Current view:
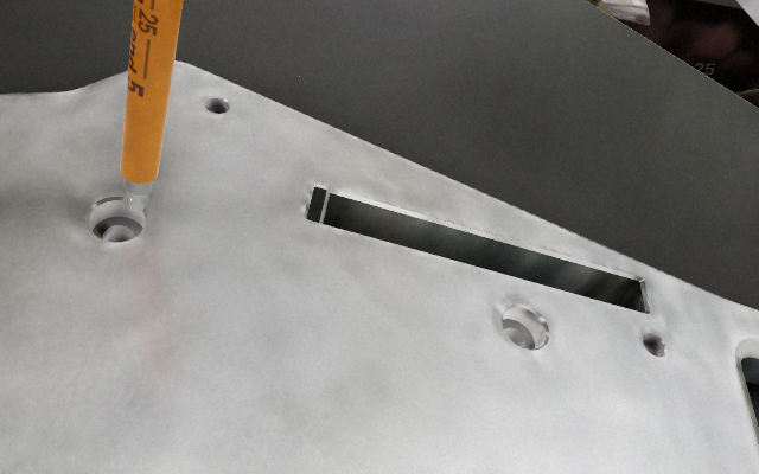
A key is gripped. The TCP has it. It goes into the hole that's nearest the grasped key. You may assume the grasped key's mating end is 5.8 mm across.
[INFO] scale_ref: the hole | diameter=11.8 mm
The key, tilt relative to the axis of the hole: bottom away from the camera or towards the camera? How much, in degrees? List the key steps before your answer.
Bottom at (135, 206)
30 mm back along its center line: (146, 104)
If it were straight, that would be at (133, 107)
The difference has a component of 4.6 px away from the camera
At about 3.6 px/mm, that's 4.6 / 3.6 = 1.3 mm
Its back end leans asin(1.3 / 30) = 2° that way, so its bottom points towards the camera
So: 2 degrees towards
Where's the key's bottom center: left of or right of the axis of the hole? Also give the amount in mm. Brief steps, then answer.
Bottom at (135, 206), hole at (117, 219)
Gap along the axis ≈ 1.4 mm
Pushed straight in, it lands at (135, 210)
Its miss has a component of 18.1 px right
Scale that way ≈ 4.75 px/mm
Offset = 18.1 / 4.75 = 3.8 mm
So: 3.8 mm right
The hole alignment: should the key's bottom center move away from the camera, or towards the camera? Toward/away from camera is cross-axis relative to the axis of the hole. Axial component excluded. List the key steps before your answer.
Bottom at (135, 206), hole at (117, 219)
Gap along the axis ≈ 1.4 mm
Pushed straight in, it lands at (135, 210)
Its miss has a component of 8.5 px away from the camera
Scale that way ≈ 3.46 px/mm
Offset = 8.5 / 3.46 = 2.5 mm
So: towards
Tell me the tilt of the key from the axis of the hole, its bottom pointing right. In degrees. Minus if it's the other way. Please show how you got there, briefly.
Bottom at (135, 206)
30 mm back along its center line: (146, 104)
If it were straight, that would be at (133, 107)
The difference has a component of 13.4 px right
At about 5.55 px/mm, that's 13.4 / 5.55 = 2.4 mm
Its back end leans asin(2.4 / 30) = 5° that way, so its bottom points left
So: -5
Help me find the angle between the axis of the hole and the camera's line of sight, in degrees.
38
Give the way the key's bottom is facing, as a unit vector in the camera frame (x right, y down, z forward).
[-0.35, 0.63, 0.70]
